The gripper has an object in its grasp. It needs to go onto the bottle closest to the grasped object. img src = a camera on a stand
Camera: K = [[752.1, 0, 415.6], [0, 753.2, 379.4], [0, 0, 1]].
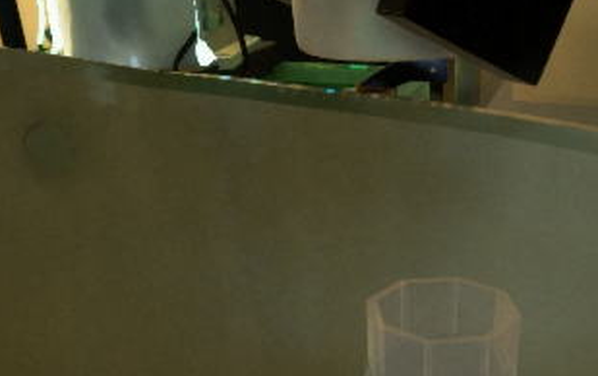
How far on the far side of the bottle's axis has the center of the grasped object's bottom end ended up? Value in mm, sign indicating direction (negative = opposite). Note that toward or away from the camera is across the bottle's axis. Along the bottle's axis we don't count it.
10
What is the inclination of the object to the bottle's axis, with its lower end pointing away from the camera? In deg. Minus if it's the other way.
-1
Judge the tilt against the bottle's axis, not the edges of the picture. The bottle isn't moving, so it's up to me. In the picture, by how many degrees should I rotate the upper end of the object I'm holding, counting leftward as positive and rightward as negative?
-2°
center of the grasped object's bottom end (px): [401, 46]
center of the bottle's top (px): [442, 307]
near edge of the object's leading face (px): [398, 62]
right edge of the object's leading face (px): [506, 44]
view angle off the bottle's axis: 64°
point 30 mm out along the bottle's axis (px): [449, 93]
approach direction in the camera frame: [-0.01, 0.85, 0.52]
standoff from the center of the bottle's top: 34 mm
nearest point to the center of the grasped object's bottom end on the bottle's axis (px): [450, 59]
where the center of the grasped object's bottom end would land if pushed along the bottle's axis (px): [400, 278]
